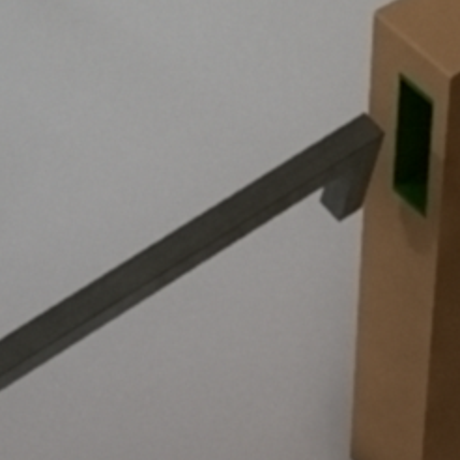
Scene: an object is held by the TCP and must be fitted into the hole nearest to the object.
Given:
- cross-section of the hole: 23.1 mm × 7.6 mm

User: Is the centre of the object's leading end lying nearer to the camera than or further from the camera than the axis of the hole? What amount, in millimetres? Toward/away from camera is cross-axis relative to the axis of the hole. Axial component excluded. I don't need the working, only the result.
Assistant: 1 mm further

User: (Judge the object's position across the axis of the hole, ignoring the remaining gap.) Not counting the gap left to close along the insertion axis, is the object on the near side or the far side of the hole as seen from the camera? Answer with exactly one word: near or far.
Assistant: far

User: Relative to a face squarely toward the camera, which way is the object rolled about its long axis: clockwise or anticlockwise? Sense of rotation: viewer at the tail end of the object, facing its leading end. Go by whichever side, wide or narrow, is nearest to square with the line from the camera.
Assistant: anticlockwise

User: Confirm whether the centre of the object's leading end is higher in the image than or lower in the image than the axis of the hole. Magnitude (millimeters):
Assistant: 2 mm higher

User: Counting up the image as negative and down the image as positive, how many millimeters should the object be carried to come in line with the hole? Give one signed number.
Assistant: +2 mm

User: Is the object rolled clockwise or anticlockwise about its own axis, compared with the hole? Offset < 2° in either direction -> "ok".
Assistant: clockwise

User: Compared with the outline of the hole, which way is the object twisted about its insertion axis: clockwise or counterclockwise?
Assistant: It's twisted clockwise.

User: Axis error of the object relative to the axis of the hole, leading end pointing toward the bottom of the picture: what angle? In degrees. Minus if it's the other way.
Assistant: -3

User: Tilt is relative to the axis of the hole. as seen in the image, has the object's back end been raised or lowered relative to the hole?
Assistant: it's been lowered.

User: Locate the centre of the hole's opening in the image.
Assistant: (412, 146)

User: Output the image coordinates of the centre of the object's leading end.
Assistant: (363, 160)

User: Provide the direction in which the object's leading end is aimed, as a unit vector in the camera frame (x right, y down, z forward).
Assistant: [0.75, -0.45, 0.49]

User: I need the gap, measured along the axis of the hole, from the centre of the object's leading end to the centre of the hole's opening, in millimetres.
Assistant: 8

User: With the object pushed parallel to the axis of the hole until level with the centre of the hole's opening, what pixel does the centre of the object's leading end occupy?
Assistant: (404, 137)
